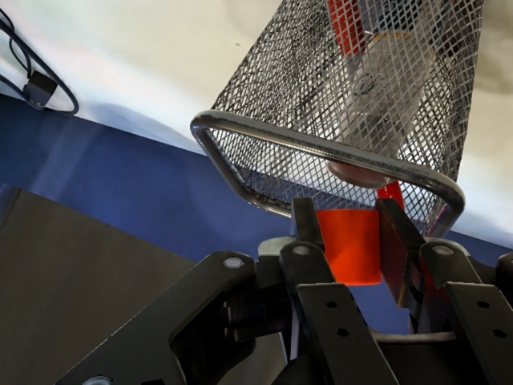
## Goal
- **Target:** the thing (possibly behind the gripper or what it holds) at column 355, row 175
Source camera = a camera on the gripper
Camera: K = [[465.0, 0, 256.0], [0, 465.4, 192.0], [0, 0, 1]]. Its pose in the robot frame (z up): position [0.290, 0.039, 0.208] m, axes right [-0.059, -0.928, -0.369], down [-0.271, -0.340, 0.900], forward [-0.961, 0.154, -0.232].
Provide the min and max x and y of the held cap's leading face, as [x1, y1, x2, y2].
[304, 209, 379, 215]
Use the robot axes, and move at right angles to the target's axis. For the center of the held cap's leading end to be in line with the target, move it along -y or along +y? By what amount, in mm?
0.3 mm -y
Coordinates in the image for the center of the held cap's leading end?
(341, 212)
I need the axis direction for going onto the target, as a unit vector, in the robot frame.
[0.00, 0.00, -1.00]
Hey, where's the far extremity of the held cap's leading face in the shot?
(338, 215)
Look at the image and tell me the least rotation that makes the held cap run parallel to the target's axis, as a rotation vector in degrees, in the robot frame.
[-21, 9, 0]
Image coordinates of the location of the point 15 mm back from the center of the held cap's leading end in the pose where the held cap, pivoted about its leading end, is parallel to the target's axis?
(328, 250)
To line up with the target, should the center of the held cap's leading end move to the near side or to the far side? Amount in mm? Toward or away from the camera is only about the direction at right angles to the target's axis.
0.3 mm to the far side
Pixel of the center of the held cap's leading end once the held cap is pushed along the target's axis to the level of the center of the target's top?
(355, 175)
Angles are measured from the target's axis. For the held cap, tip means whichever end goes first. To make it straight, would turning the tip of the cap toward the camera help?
No
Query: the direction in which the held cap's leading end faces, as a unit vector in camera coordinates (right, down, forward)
[0.00, -0.99, 0.13]
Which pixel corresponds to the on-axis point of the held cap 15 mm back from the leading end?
(342, 253)
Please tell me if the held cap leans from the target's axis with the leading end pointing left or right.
left
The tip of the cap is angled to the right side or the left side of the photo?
It is angled to the left side.
